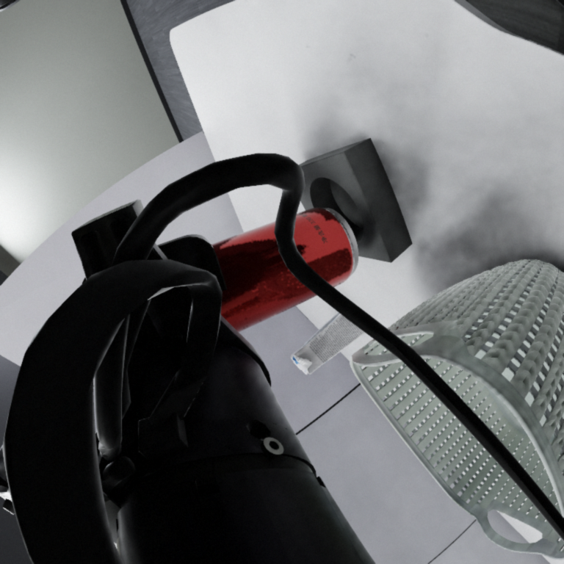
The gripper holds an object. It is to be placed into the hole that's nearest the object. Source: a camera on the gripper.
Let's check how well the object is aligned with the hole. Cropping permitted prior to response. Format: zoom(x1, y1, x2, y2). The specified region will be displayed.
zoom(170, 110, 420, 360)
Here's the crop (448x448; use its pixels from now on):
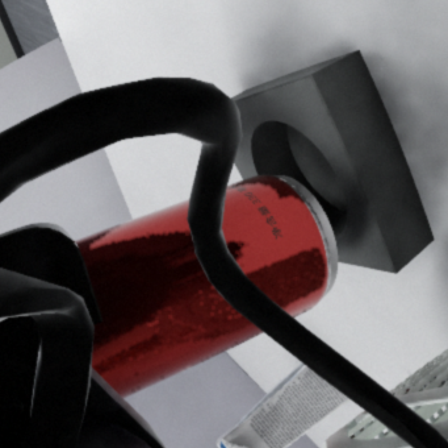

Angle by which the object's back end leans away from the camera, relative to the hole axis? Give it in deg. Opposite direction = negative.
-5

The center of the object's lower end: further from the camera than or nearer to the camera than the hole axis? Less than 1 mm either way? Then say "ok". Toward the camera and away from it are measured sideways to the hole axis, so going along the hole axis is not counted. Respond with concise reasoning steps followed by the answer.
Leading end at [296, 236], hole at [296, 182]
Gap along the axis ≈ 21.1 mm
Pushed straight in, it lands at [332, 211]
Its miss has a component of 12.9 px nearer to the camera
Scale that way ≈ 1.16 px/mm
Offset = 12.9 / 1.16 = 11.1 mm
Answer: nearer

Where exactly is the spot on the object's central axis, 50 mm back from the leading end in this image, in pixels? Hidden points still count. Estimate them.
[189, 281]

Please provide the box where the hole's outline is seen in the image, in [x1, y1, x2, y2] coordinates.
[251, 121, 346, 239]

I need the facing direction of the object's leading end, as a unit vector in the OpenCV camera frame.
[0.87, -0.38, 0.31]

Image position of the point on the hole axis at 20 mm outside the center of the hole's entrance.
[262, 204]

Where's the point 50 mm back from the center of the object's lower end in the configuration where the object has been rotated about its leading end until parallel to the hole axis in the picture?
[200, 307]
